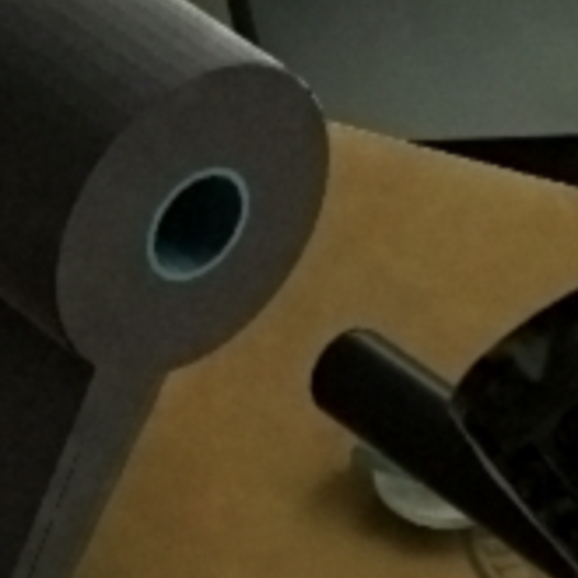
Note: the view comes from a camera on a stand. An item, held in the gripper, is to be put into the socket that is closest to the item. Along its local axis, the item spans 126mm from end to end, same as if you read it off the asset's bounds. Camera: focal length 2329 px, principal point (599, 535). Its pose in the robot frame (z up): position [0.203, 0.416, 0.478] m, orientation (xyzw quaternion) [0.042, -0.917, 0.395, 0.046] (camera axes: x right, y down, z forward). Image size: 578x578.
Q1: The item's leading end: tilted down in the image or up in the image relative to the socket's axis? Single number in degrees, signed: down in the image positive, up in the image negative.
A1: 1
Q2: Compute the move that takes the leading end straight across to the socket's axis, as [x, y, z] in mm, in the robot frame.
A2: [-0.4, -0.4, 4.4]
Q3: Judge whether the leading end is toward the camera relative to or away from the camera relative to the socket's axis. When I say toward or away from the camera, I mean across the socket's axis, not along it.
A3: away
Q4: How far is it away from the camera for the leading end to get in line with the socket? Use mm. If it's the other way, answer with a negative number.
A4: -3.0
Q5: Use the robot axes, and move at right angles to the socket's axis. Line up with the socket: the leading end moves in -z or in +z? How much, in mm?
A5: 4.4 mm +z
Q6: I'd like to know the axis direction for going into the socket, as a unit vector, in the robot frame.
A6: [0.76, -0.65, 0.00]
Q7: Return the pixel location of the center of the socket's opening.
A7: (198, 224)
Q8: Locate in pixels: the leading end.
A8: (338, 363)
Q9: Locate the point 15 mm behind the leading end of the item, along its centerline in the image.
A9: (435, 432)
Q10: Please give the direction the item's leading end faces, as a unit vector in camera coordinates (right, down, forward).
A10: [-0.73, -0.52, 0.44]
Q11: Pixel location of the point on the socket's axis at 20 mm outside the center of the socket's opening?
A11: (319, 312)
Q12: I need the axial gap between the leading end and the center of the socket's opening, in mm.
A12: 23.8
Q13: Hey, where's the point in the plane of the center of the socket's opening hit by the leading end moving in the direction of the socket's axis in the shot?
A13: (195, 258)
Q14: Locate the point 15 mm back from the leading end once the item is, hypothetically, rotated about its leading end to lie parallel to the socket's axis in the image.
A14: (434, 434)
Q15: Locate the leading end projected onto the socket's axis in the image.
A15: (343, 329)
